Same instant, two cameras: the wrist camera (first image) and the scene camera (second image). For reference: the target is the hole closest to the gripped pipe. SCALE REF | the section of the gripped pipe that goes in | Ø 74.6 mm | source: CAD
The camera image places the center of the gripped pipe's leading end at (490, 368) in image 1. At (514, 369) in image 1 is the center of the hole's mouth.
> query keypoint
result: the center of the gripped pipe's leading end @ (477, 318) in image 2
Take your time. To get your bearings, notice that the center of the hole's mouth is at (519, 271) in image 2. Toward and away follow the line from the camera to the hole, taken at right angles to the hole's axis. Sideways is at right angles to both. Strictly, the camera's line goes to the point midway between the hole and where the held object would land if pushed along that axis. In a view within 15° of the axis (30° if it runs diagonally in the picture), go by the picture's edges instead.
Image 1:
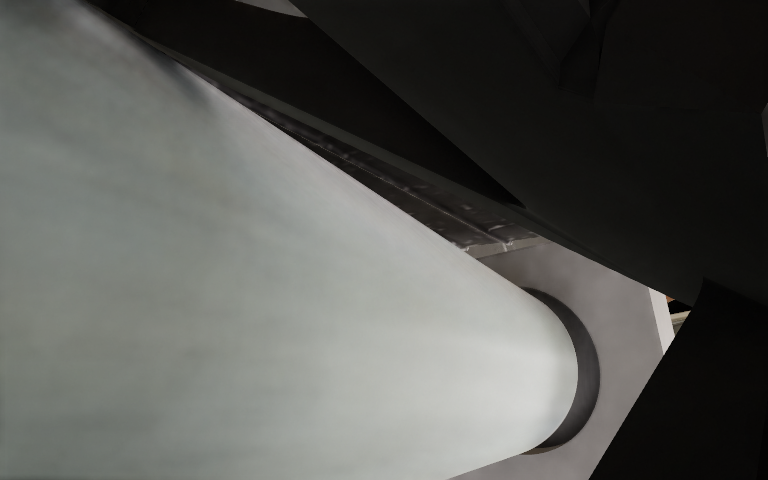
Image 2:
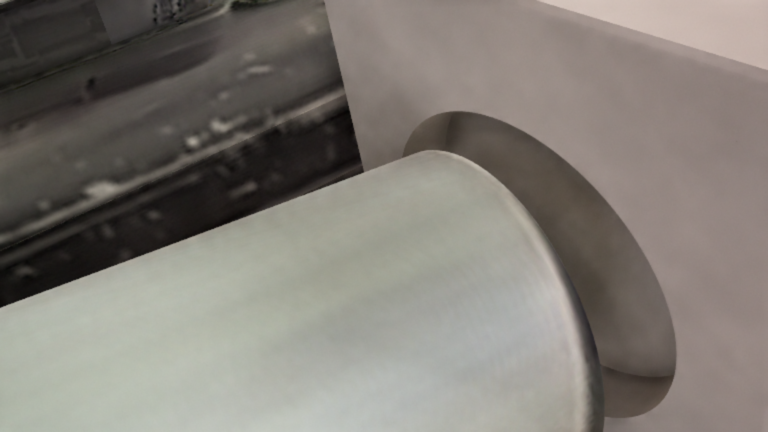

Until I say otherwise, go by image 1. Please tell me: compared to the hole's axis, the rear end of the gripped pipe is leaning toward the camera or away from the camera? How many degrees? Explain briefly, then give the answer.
Leading end at (490, 368)
50 mm back along its center line: (453, 363)
If it were straight, that would be at (435, 381)
The difference has a component of 20.9 px toward the camera
At about 2.36 px/mm, that's 20.9 / 2.36 = 8.9 mm
Its rear end leans asin(8.9 / 50) = 10° that way, so its leading end points away from the camera
Answer: Toward, 10 deg
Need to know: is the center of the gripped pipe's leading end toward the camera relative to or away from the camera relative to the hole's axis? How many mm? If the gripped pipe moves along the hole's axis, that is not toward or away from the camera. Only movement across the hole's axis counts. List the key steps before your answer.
Image 1: leading end at (490, 368), hole at (514, 369)
Image 2: leading end at (477, 318), hole at (519, 271)
Let g be the gap along the axis, d the offset away from image 1's camera, and s the offset downward in image 1
s ≈ -2.6 mm
In image 1 it looks 10.0 mm out along the axis: 0.39 g + 0.92 d + 0.01 s = 10.0
In image 2 it looks 13.1 mm out along the axis: 0.87 g + 0.37 d - 0.33 s = 13.1
Solving: g = 11.5 mm, d = 6.0 mm
Answer: Away, 6.0 mm
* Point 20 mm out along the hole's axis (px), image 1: (496, 373)
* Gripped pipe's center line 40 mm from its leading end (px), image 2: (311, 401)
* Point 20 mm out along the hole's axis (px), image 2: (451, 326)
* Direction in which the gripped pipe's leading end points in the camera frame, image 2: [0.84, -0.34, 0.43]
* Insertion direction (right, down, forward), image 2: [0.75, -0.52, 0.41]
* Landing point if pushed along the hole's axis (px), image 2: (514, 287)
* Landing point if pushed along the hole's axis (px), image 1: (500, 366)
